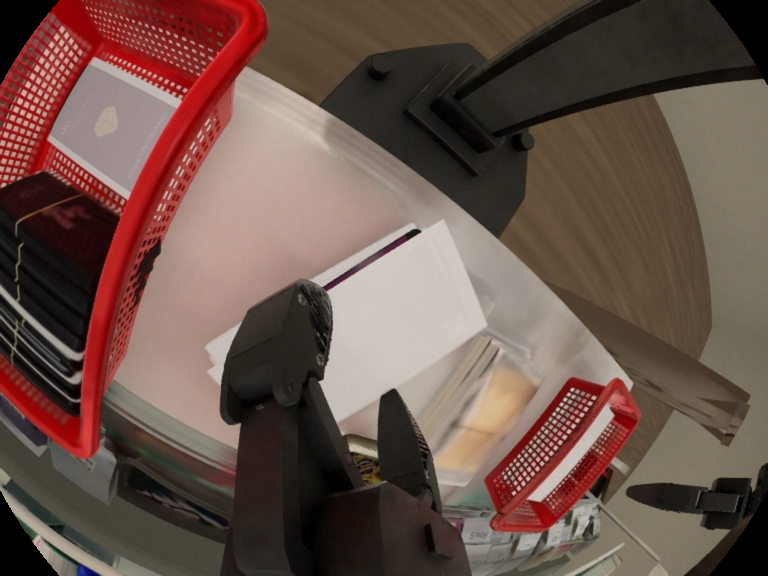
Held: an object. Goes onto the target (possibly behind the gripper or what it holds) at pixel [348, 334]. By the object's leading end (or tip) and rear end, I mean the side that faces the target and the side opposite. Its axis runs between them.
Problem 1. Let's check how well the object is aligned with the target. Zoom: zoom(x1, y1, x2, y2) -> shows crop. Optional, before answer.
zoom(140, 80, 550, 490)
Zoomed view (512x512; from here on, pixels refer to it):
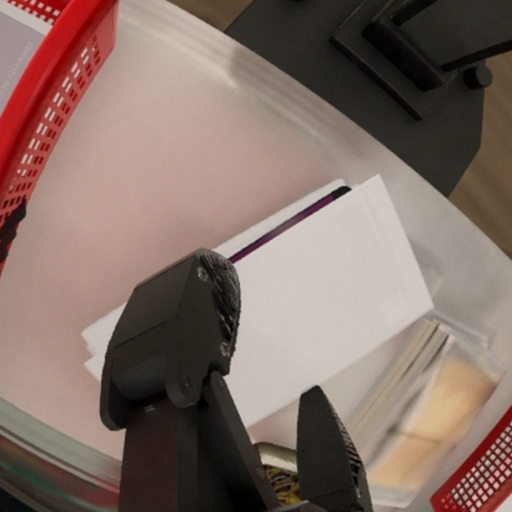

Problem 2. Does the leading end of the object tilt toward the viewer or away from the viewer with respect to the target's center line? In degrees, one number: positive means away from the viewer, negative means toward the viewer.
-7

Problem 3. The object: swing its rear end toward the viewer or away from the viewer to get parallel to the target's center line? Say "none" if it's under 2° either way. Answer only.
Toward

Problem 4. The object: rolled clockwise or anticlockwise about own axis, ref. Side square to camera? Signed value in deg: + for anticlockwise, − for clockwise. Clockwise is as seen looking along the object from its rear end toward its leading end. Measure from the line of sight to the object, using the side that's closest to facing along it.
+13

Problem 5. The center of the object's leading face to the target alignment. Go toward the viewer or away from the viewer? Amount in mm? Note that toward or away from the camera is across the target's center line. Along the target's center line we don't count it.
Toward, 4.8 mm

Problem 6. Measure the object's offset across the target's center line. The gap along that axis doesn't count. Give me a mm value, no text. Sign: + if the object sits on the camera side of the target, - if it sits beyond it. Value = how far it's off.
-4.8

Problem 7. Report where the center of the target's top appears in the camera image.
(260, 317)

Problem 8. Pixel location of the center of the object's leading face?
(269, 338)

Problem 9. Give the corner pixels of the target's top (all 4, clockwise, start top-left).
(105, 341), (348, 180), (404, 289), (187, 431)

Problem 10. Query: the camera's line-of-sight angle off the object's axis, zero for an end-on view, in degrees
33°

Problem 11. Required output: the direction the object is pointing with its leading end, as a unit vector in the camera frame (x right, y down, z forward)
[-0.28, -0.33, 0.90]

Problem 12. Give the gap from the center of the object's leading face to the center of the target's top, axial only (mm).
18.0 mm

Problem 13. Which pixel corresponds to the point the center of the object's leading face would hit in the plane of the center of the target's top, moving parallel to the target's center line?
(264, 324)
